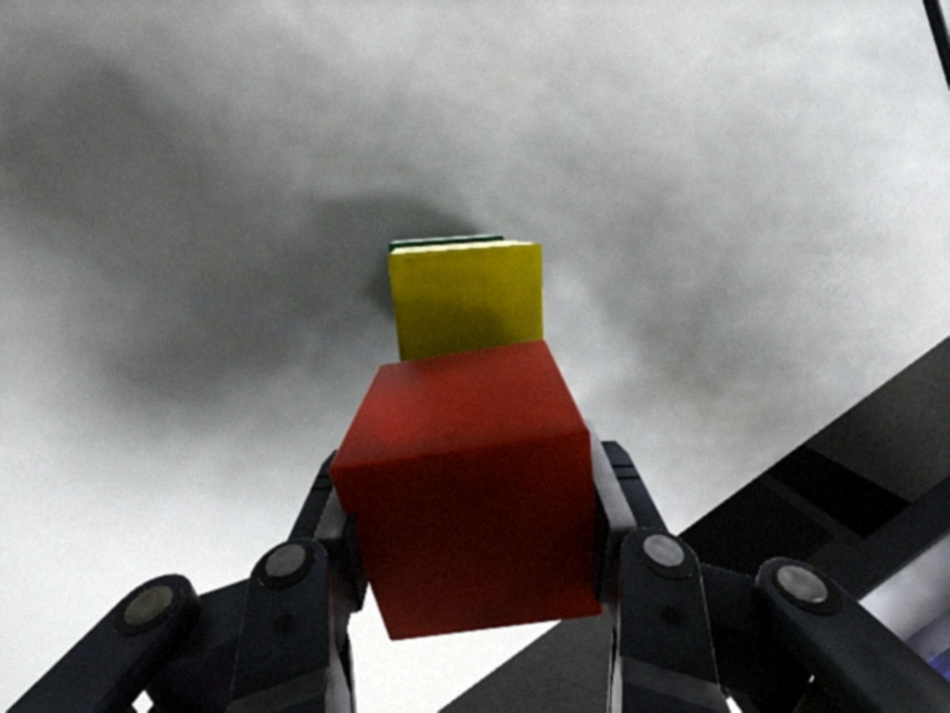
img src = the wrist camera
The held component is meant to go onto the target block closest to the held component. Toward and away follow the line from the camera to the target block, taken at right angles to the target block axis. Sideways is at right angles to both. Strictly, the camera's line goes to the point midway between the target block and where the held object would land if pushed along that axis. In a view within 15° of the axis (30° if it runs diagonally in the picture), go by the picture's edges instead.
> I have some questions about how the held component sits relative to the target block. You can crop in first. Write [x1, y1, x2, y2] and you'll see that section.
[120, 60, 610, 550]
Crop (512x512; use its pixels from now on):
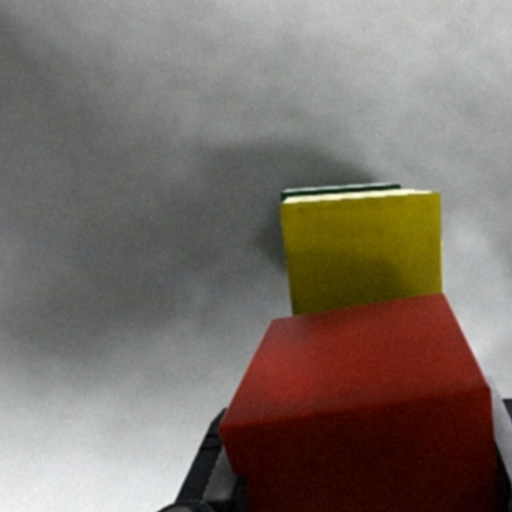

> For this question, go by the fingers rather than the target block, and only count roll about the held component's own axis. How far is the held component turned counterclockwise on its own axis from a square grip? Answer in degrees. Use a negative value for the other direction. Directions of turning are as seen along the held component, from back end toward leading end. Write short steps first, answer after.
Across its leading end, its midline runs from [290, 392] to [452, 368]
Square in the fingers, that would run from [288, 383] to [453, 377]
So it's rolled about 7° counterclockwise
Answer: 7

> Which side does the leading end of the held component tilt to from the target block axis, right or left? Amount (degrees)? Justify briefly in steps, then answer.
Leading end at [370, 380]
30 mm back along its center line: [372, 447]
If it were straight, that would be at [388, 435]
The difference has a component of 19.3 px left
At about 4.26 px/mm, that's 19.3 / 4.26 = 4.5 mm
Its back end leans asin(4.5 / 30) = 9° that way, so its leading end points right
Answer: Right, 9°

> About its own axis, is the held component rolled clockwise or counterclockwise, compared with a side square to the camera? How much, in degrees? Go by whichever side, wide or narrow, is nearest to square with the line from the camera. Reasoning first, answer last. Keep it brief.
Across its leading end, its midline runs from [290, 392] to [452, 368]
Square to the camera, that would run from [288, 382] to [453, 378]
So it's rolled about 8° counterclockwise
Answer: Counterclockwise, 8°

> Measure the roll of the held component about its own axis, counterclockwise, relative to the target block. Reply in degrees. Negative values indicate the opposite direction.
6

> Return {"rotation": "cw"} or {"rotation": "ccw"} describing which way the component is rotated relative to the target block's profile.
{"rotation": "ccw"}

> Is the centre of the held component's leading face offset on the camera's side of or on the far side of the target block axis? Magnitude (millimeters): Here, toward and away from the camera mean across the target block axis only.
Far side, 25.4 mm

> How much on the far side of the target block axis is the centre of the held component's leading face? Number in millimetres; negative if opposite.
25.4

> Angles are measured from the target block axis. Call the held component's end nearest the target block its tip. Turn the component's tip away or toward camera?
away

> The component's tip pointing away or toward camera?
toward

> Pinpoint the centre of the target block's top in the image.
[367, 277]

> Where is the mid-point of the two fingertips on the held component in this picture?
[370, 404]

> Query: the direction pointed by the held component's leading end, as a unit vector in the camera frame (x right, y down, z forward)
[-0.01, -0.38, 0.92]

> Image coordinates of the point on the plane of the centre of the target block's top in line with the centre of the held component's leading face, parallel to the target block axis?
[363, 359]
